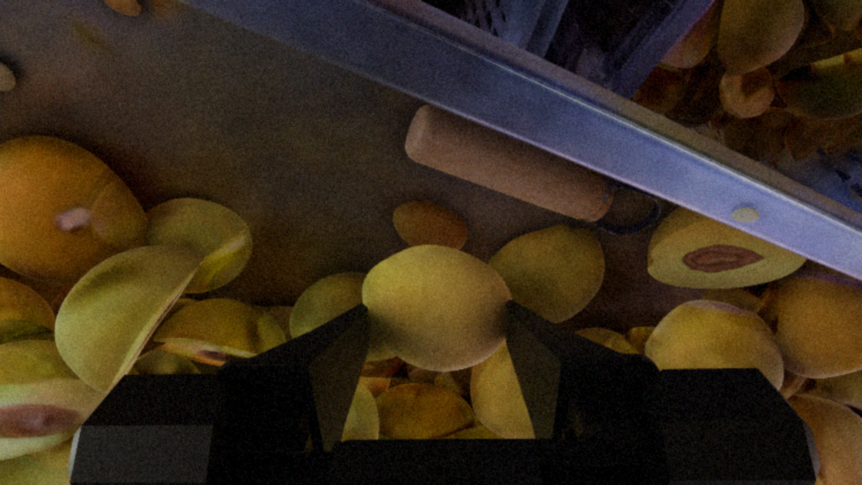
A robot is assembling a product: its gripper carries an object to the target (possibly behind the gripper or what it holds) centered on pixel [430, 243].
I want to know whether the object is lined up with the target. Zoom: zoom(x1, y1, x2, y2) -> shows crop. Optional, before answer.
zoom(320, 200, 530, 410)
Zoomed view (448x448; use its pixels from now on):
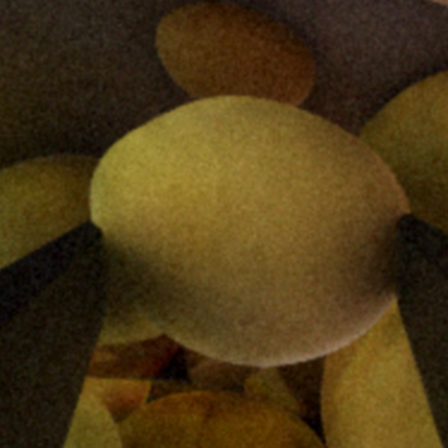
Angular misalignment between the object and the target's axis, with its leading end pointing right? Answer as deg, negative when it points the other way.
0
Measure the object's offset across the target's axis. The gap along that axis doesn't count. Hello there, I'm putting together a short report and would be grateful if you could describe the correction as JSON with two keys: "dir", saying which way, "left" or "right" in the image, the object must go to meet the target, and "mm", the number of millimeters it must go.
{"dir": "left", "mm": 2.5}
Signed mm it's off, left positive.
-2.5 mm
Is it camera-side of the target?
No.
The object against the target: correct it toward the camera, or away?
toward the camera
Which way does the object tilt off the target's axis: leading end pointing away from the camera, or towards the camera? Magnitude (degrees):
away, 11 deg
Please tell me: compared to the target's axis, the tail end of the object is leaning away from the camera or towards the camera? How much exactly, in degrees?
towards, 11 deg
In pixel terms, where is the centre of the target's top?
(236, 94)
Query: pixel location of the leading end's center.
(252, 220)
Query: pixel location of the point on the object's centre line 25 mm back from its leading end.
(255, 308)
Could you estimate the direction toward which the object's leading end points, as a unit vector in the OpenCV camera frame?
[-0.01, -0.57, 0.82]
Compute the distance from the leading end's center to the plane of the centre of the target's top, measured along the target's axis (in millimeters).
32.4 mm
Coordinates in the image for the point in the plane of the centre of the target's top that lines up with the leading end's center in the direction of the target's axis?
(247, 110)
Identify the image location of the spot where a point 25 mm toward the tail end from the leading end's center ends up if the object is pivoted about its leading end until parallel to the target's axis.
(256, 323)
